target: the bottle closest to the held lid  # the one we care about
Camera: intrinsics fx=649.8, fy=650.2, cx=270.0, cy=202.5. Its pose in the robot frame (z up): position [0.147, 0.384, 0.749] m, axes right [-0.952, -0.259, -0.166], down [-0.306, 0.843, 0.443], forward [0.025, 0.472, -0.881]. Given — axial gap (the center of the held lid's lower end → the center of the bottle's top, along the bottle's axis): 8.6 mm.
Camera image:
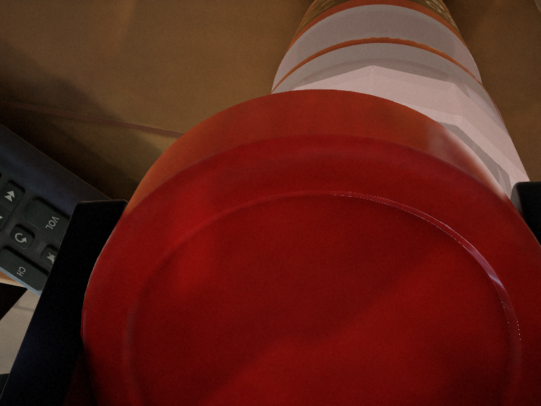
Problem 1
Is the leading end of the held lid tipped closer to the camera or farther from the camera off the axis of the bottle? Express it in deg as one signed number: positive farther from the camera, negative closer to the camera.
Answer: +3

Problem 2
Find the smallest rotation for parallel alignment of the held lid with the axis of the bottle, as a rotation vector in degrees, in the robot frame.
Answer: [-4, 6, 0]

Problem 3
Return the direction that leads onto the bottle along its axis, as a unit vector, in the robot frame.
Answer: [0.00, 0.00, -1.00]

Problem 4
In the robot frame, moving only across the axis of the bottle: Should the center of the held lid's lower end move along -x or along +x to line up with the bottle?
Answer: -x

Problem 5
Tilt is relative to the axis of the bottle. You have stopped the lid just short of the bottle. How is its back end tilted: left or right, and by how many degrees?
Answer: Right, 7°

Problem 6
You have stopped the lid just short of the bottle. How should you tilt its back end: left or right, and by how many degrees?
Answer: Left, 7°

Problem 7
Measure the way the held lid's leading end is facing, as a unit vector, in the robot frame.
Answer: [0.10, 0.08, -0.99]
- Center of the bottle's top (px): (371, 254)
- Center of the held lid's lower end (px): (314, 281)
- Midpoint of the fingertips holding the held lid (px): (317, 225)
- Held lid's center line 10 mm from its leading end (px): (315, 323)
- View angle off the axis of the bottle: 31 degrees
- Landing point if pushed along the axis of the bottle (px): (320, 250)
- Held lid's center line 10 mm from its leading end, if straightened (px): (305, 325)
